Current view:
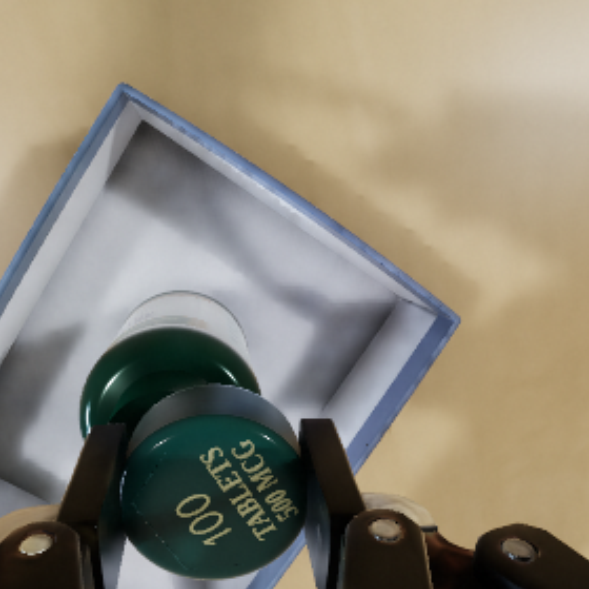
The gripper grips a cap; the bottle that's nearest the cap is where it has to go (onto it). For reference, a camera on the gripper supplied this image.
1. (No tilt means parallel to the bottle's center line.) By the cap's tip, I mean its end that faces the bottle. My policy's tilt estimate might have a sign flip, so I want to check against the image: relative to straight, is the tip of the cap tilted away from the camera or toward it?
The tip is tilted toward the camera.

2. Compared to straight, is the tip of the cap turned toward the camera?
Yes

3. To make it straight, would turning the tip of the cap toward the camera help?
No

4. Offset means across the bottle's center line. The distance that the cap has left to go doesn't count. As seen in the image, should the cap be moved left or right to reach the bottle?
Left

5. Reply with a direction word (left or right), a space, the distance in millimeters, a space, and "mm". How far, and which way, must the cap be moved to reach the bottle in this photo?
left 11.0 mm
